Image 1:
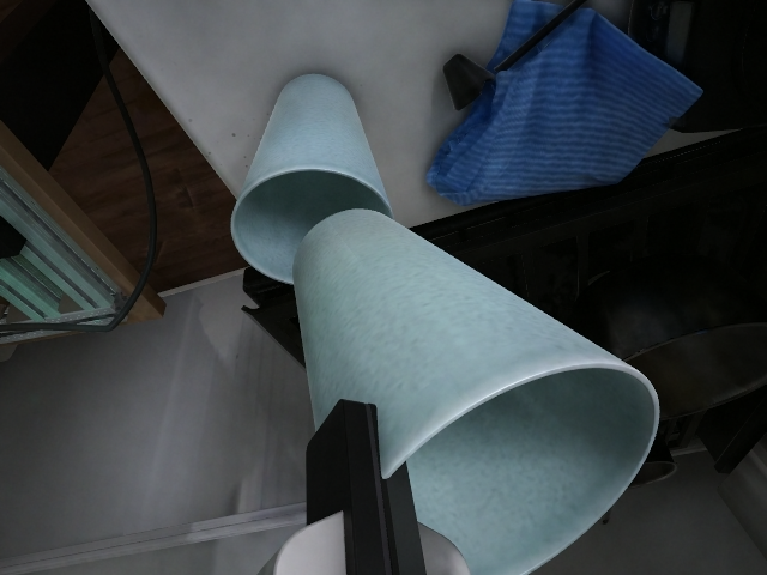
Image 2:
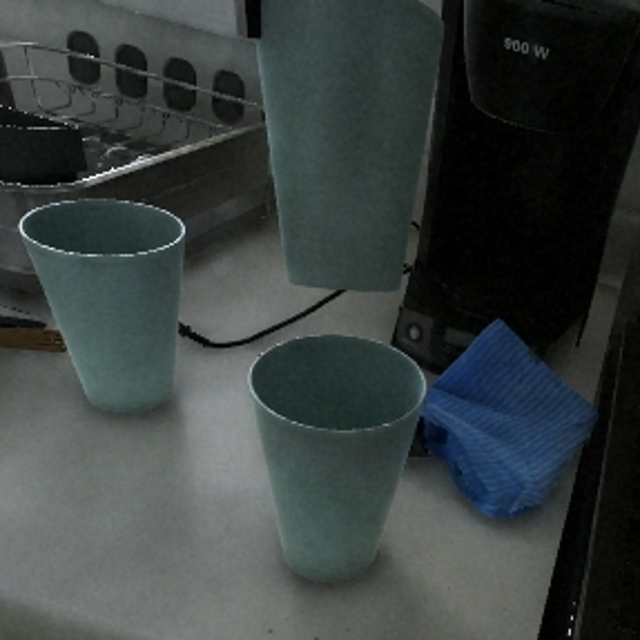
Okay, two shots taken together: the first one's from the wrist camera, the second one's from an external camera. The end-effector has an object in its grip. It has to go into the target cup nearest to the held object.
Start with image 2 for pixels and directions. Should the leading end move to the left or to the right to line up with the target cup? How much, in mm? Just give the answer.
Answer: 1.0 mm right

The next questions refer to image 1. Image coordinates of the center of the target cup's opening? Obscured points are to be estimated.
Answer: [315, 235]

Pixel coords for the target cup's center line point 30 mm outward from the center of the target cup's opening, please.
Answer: [314, 277]

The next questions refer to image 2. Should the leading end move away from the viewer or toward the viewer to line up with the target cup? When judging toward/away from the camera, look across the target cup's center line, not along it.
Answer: Toward

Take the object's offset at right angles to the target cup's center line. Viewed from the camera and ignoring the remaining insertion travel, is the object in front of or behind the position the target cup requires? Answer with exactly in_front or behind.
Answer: behind

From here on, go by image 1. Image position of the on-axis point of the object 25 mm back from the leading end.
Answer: [369, 291]

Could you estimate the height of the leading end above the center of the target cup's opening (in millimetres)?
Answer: 39.1

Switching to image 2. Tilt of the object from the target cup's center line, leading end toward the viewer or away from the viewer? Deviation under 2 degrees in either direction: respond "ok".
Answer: Toward

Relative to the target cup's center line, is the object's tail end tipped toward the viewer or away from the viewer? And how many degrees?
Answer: 24 degrees away

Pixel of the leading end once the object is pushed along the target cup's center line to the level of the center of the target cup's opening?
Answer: [341, 351]

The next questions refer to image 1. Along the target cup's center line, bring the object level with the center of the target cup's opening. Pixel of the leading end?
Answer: [348, 208]

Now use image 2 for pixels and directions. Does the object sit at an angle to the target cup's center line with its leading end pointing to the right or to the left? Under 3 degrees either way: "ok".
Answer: ok

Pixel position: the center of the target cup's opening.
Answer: [341, 378]

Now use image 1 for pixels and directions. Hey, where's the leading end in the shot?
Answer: [351, 264]

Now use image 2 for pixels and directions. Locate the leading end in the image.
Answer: [344, 287]

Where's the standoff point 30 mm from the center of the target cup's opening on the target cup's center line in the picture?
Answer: [344, 328]

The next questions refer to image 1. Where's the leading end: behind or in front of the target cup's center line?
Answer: In front
